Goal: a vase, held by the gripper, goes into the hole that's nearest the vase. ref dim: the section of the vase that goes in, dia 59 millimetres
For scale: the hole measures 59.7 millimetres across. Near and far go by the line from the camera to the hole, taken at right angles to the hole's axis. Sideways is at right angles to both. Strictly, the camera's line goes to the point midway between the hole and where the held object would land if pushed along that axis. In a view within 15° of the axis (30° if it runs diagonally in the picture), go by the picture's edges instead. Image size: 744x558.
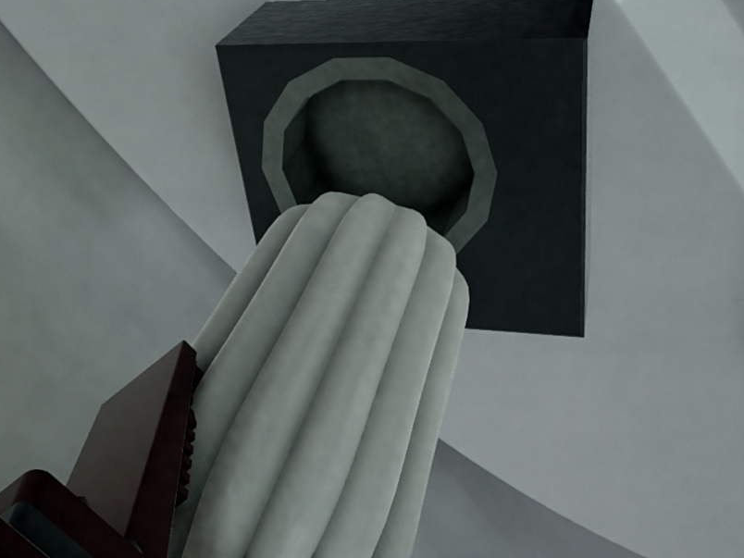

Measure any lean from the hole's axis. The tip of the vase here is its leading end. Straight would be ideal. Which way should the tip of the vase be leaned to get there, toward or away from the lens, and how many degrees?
Away from the lens, 4.2°

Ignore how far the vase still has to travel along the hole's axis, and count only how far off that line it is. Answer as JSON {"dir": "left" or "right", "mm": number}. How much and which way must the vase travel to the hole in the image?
{"dir": "left", "mm": 10.8}

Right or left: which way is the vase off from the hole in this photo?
It's off to the right.

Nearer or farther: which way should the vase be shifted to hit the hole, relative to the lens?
Nearer

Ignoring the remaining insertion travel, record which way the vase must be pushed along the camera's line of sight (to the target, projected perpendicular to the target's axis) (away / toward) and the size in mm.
Toward, 5.5 mm
